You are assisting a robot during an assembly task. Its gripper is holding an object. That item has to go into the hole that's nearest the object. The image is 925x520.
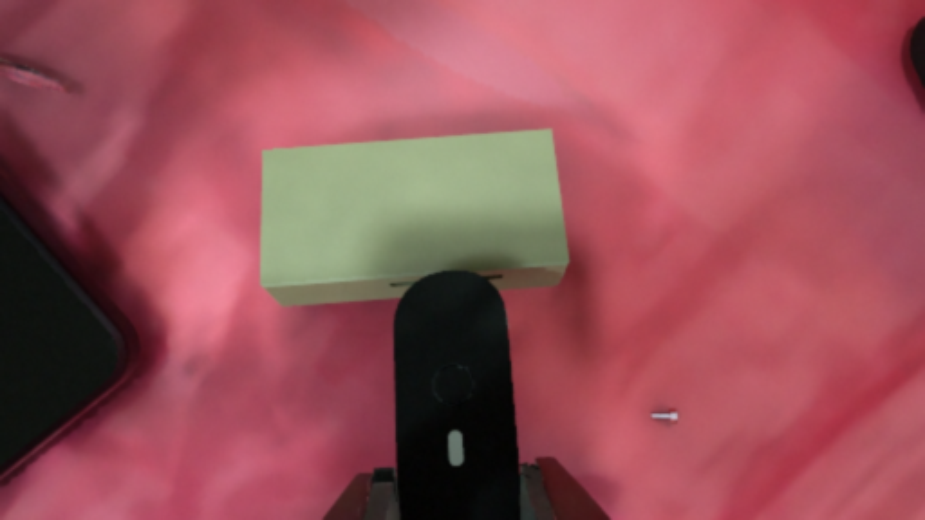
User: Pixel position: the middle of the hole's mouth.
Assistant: x=446, y=280
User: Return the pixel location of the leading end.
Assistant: x=447, y=271
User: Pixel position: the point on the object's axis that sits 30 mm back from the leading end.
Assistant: x=457, y=472
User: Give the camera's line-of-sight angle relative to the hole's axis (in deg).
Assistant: 73°
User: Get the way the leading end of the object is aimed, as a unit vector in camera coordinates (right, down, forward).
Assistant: [-0.06, -0.93, 0.35]
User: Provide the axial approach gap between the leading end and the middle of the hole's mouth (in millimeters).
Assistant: 1 mm
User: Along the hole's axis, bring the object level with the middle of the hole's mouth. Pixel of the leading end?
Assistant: x=446, y=265
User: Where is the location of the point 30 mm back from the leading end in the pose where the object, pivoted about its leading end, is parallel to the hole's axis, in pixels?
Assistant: x=461, y=472
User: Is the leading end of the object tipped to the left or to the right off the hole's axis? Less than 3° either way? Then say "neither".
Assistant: neither
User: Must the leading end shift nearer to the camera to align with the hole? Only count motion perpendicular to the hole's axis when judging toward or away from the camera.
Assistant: No
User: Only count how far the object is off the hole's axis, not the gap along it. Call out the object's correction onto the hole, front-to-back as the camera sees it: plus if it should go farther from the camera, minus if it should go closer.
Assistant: +8 mm
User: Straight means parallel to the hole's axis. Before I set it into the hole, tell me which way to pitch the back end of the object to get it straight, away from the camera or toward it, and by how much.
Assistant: Away from the camera by 2°
